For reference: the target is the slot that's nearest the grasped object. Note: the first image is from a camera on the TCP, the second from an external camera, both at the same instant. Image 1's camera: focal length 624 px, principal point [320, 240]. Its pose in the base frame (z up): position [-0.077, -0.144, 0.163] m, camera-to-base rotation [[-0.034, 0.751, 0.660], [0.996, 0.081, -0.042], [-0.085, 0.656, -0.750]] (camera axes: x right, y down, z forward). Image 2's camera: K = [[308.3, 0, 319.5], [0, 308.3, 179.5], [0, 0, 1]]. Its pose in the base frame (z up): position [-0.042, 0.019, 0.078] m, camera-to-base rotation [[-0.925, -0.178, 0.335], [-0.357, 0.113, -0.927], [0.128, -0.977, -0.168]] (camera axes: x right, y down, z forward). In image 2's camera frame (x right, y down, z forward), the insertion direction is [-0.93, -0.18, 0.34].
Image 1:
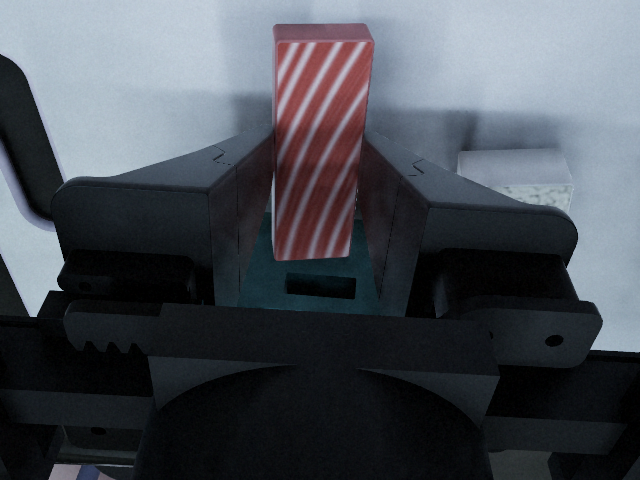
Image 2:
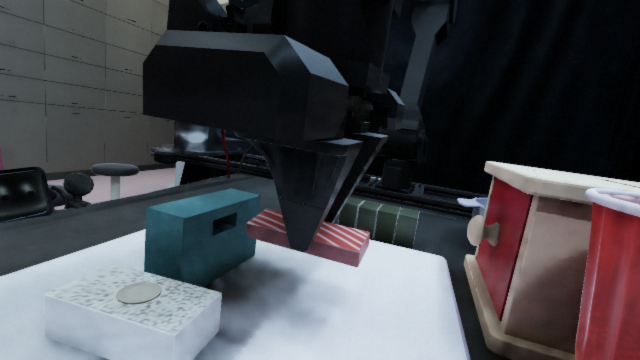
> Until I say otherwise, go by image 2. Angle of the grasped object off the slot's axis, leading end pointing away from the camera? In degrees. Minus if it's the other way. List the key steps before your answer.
If it were straight, the grasped object would be seen about 61° from end-on
It's seen about 59° from end-on
Its rear end leans 61 - 59 = 2° towards the camera, so its leading end points away from the camera
Answer: +2
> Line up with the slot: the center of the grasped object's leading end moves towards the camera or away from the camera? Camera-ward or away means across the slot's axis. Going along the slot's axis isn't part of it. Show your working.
Image 2: leading end at [256, 221], slot at [225, 223]
Image 1: leading end at [310, 249], slot at [320, 285]
Let g be the gap along the axis, d the offset away from image 2's camera, and s the offset downward in image 2
s ≈ -6.6 mm
In image 2 it looks 19.2 mm out along the axis: 0.83 g + 0.56 d + 0.01 s = 19.2
In image 1 it looks -3.8 mm across the axis (right is positive): -0.91 d + 0.43 s = -3.8
Solving: g = 22.5 mm, d = 1.1 mm
Answer: towards
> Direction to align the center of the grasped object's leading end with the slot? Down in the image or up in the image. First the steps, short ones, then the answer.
Leading end at [256, 221], slot at [225, 223]
Gap along the axis ≈ 22.5 mm
Pushed straight in, it lands at [229, 214]
Its miss has a component of 9.7 px up in the image
Scale that way ≈ 1.46 px/mm
Offset = 9.7 / 1.46 = 6.6 mm
Answer: down
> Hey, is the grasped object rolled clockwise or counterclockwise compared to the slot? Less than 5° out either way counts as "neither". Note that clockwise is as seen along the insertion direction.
counterclockwise
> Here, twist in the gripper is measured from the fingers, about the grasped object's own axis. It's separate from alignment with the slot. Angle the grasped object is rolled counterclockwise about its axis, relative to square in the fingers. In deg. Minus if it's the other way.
+9
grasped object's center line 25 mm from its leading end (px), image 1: [314, 189]
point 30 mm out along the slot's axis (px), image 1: [323, 221]
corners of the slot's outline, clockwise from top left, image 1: [286, 272], [356, 278], [355, 299], [282, 293]
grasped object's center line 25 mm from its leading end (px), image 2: [289, 230]
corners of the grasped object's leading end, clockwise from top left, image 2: [245, 223], [266, 207], [266, 220], [246, 237]
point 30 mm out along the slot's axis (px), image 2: [262, 233]
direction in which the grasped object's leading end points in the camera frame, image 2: [-0.92, -0.17, 0.36]
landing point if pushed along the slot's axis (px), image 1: [309, 296]
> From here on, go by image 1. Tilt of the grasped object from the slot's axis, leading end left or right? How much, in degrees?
1° left
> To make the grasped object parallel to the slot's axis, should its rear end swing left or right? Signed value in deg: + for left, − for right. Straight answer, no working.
+1
